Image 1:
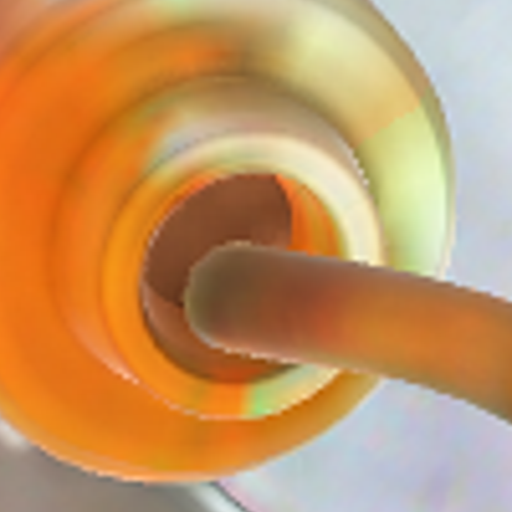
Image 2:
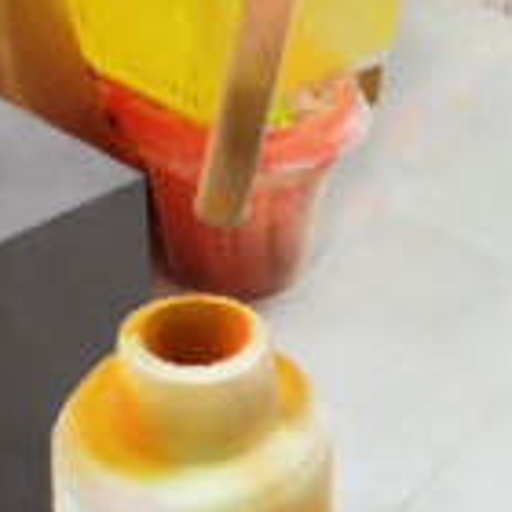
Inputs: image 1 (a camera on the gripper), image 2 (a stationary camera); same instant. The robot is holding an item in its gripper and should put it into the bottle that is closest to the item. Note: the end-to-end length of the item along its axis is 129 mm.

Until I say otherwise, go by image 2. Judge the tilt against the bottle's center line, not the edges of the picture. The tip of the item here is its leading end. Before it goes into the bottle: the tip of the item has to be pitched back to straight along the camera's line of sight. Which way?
Toward the lens
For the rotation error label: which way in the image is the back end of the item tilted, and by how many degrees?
Right, 4°
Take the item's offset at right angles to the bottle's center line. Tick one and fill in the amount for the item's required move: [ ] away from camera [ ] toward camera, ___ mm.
Toward camera, 3.9 mm
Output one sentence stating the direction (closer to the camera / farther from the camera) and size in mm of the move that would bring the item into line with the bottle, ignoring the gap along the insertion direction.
Move it 3.9 mm closer to the camera.
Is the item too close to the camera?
No.
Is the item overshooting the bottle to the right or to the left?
right
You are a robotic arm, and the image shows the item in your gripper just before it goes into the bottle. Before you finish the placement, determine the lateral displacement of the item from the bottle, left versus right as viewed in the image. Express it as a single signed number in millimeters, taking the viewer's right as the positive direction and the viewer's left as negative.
+3.5 mm
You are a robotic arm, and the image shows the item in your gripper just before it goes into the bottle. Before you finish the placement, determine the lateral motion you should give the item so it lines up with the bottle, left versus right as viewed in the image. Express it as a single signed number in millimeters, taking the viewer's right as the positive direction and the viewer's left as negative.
-3.5 mm
